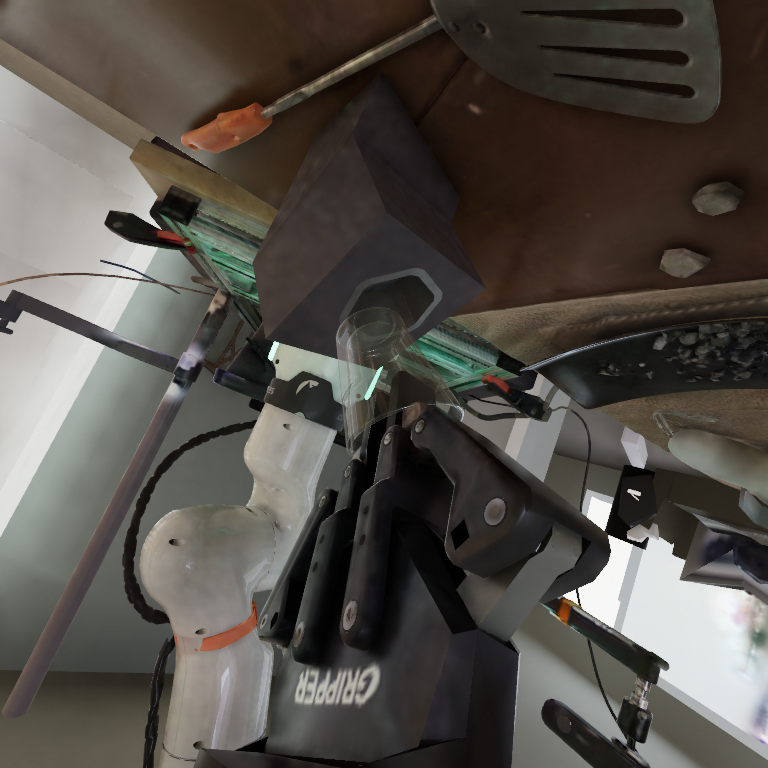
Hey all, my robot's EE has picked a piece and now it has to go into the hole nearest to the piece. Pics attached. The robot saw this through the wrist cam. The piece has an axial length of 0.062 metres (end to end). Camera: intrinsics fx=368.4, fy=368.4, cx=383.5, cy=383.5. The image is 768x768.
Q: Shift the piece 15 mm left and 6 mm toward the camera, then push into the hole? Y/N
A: No. That move goes the wrong way. Tilt the piece's rear end 3.9 degrees away from the camera, pivoting on its leading end. Shift the piece 15 mm right and 6 mm toward the camera. Then guide it straight in.
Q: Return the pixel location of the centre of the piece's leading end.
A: (368, 330)
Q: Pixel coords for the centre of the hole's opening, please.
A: (391, 308)
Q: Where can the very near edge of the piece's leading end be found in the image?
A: (359, 308)
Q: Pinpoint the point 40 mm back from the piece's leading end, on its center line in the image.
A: (391, 393)
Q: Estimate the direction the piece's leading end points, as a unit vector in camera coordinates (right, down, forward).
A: [-0.29, -0.82, 0.50]
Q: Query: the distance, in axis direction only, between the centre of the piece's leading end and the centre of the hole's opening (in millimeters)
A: 4 mm
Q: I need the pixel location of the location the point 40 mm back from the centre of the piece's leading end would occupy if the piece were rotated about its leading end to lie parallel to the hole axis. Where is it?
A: (390, 396)
